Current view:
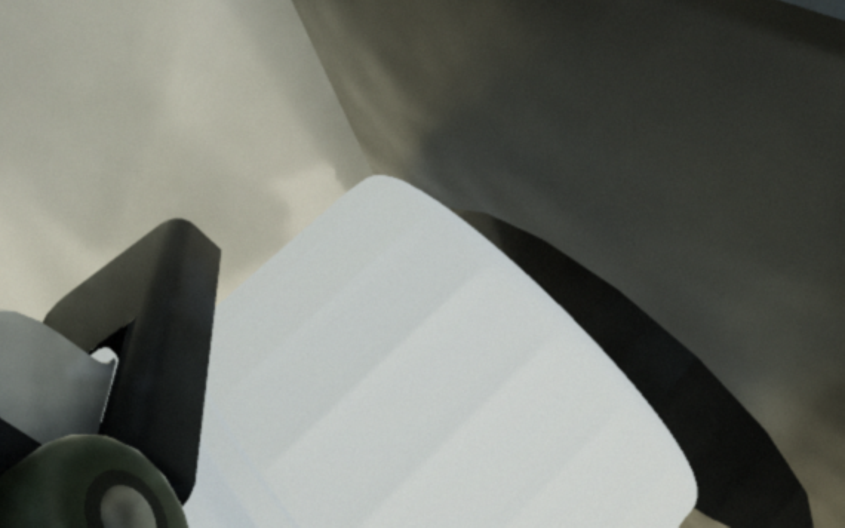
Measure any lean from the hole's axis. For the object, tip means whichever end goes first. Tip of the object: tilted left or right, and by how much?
Right by 2°
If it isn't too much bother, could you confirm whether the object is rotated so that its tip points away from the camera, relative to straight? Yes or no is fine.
No
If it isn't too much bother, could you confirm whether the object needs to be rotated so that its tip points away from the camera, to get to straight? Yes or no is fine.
Yes
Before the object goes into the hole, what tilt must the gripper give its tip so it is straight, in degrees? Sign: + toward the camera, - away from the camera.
-5°
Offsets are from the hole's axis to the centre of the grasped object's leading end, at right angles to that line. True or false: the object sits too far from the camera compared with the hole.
False
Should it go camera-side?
No.
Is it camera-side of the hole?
Yes.
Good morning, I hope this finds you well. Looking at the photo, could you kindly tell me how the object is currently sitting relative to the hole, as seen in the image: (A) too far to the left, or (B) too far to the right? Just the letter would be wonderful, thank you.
A
